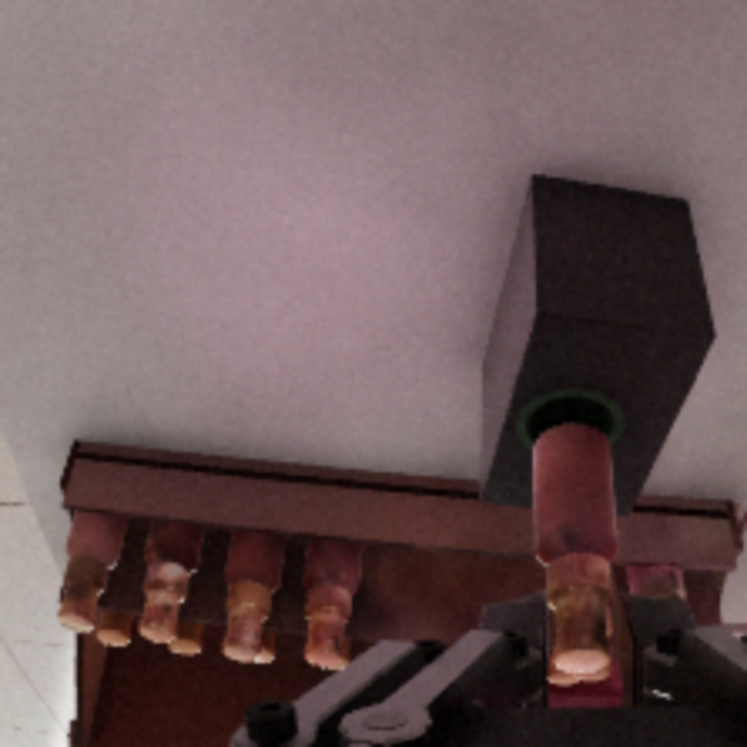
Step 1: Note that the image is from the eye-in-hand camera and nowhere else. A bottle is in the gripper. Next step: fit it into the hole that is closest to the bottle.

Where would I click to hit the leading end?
(571,443)
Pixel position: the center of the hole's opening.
(570,426)
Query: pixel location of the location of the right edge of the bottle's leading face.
(609,441)
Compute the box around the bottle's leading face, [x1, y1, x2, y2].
[533, 420, 609, 465]
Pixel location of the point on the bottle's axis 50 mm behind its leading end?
(582,629)
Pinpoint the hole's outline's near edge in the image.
(568,396)
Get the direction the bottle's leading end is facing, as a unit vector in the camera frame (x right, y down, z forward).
[-0.04, -0.78, 0.62]
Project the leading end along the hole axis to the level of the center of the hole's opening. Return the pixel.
(570,420)
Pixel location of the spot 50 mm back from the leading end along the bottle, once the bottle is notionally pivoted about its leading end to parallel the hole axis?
(581,624)
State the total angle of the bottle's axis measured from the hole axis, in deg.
3 degrees
